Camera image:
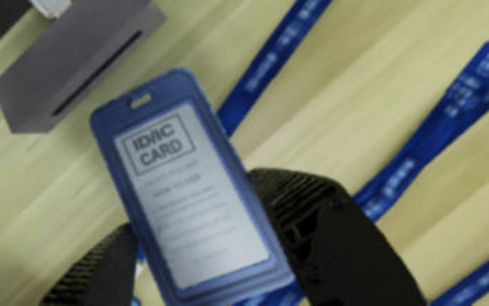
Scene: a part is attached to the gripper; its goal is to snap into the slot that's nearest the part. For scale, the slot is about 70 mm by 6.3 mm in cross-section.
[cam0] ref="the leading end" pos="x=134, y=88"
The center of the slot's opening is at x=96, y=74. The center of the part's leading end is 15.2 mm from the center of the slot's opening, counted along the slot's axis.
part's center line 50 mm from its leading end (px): x=175, y=174
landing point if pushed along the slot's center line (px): x=120, y=69
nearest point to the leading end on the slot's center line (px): x=111, y=95
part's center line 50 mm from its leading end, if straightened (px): x=193, y=165
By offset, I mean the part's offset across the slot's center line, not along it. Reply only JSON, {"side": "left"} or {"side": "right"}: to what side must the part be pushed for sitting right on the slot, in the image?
{"side": "left"}
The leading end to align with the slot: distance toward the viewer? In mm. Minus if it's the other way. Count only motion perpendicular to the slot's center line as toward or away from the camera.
14.3
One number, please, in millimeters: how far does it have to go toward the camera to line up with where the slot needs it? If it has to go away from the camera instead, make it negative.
+14.3 mm
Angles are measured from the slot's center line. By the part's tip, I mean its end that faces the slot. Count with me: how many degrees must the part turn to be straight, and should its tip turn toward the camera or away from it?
17 degrees, away from the camera.
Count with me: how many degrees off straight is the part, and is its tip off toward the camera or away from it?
17 degrees, toward the camera.
